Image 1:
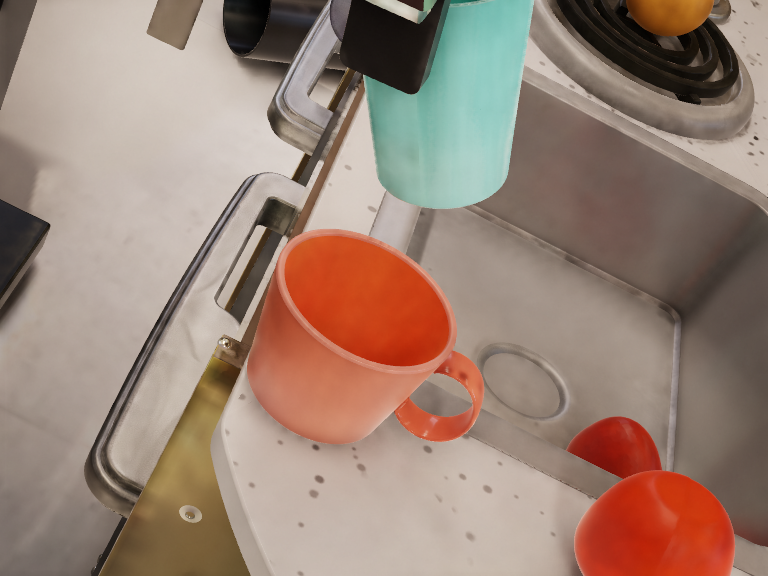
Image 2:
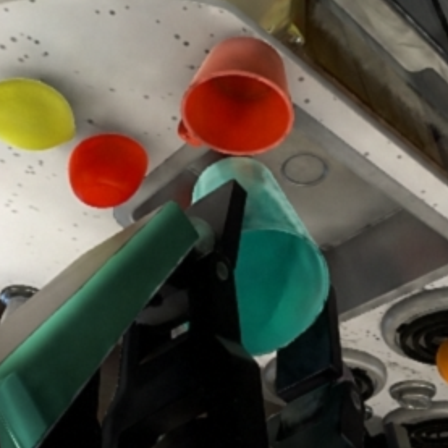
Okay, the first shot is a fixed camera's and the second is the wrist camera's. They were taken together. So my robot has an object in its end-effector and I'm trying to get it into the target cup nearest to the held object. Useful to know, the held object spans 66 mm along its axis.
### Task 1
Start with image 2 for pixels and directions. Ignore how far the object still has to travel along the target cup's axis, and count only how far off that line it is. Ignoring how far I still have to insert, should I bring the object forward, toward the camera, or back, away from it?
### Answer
I should bring it forward.
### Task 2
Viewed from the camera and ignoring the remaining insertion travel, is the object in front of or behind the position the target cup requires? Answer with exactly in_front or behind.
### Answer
behind
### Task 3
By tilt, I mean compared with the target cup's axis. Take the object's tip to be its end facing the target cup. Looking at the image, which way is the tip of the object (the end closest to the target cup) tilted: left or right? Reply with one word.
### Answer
left
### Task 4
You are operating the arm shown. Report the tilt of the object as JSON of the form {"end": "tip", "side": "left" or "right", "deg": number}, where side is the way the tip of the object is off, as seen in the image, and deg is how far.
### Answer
{"end": "tip", "side": "left", "deg": 10}
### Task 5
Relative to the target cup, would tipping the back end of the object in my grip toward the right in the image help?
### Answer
No
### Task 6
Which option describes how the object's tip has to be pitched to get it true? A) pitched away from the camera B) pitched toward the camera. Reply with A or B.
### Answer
B
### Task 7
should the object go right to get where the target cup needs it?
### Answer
no
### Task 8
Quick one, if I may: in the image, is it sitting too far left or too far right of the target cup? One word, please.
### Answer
right
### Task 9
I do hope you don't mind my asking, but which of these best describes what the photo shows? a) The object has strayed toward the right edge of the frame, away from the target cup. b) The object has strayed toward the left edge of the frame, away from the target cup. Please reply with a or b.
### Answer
a
